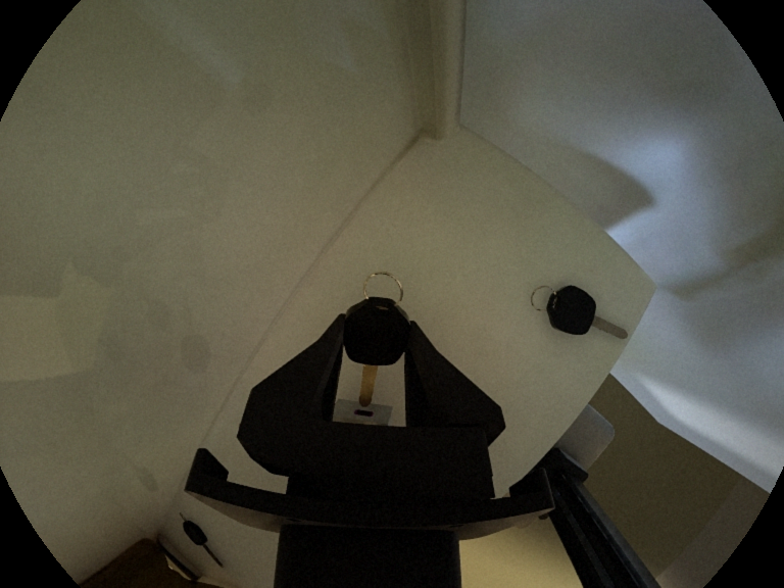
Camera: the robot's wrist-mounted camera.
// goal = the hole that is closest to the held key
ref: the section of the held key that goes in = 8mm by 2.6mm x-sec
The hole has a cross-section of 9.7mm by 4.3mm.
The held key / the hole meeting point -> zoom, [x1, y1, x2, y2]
[300, 350, 410, 460]
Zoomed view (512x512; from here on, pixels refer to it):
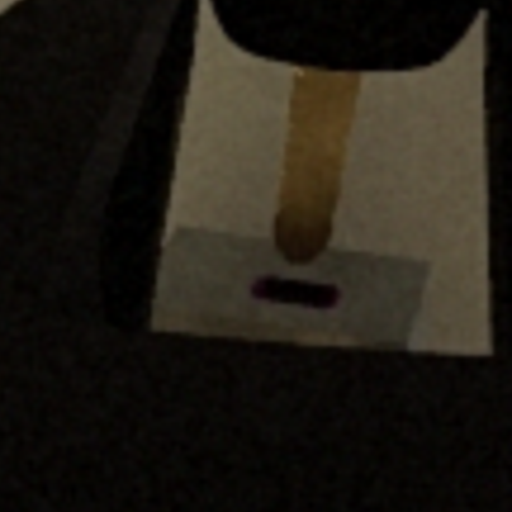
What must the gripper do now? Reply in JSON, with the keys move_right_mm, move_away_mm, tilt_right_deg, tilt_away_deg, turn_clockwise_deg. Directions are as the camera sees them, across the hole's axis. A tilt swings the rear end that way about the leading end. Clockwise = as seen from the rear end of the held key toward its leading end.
{"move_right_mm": -0.5, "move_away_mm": -2.3, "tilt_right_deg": -7, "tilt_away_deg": 12, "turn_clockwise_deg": 14}
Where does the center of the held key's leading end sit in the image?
(297, 259)
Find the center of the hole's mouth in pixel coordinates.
(295, 292)
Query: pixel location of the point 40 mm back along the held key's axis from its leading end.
(333, 42)
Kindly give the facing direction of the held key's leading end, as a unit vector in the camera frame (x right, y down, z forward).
[-0.16, 0.87, 0.46]
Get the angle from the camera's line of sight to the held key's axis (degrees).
40.4°
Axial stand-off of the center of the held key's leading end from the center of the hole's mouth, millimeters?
4 mm
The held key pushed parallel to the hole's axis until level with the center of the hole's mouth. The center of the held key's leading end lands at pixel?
(298, 281)
